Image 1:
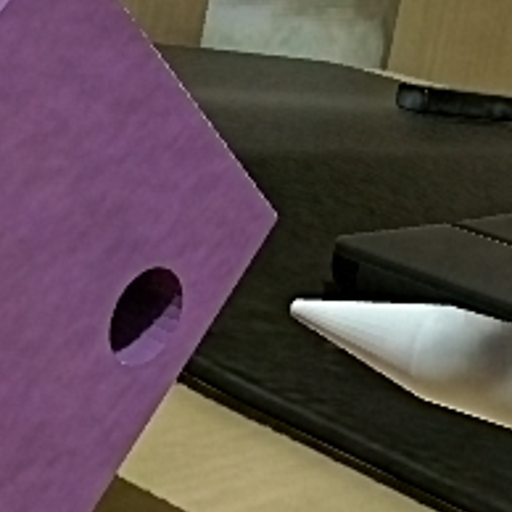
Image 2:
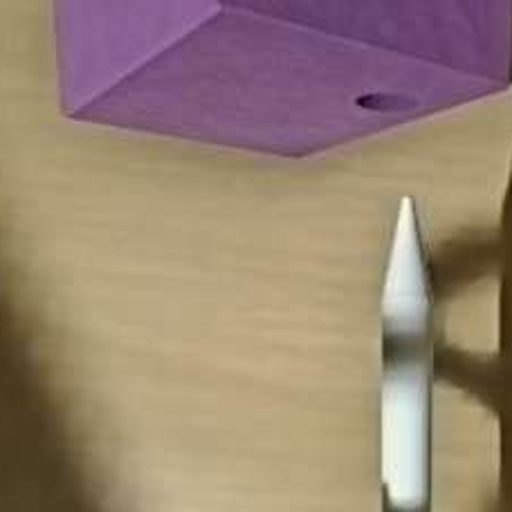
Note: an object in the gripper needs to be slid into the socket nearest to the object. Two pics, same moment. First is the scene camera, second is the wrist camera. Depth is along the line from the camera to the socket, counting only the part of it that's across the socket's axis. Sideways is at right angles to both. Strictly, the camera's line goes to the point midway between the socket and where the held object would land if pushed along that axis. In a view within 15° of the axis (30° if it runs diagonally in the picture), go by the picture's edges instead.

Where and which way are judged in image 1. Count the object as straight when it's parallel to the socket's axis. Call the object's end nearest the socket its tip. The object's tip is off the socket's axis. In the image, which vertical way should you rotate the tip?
Up

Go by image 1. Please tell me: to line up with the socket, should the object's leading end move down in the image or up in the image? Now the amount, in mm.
down, 6.5 mm

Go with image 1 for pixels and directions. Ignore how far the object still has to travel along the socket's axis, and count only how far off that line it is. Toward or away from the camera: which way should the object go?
Toward the camera

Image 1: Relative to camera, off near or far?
Far
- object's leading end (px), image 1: (293, 307)
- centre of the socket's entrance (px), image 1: (147, 316)
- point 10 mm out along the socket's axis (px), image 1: (217, 347)
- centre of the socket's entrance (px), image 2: (387, 102)
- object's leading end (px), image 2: (407, 195)
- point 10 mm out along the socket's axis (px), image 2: (386, 166)
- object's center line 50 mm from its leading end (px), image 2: (406, 492)
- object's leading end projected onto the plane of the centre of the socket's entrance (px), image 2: (408, 93)
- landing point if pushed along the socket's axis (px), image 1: (180, 262)

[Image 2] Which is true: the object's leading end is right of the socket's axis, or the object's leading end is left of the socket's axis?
right

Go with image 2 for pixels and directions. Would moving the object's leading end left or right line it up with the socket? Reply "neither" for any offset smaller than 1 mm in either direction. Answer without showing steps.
left
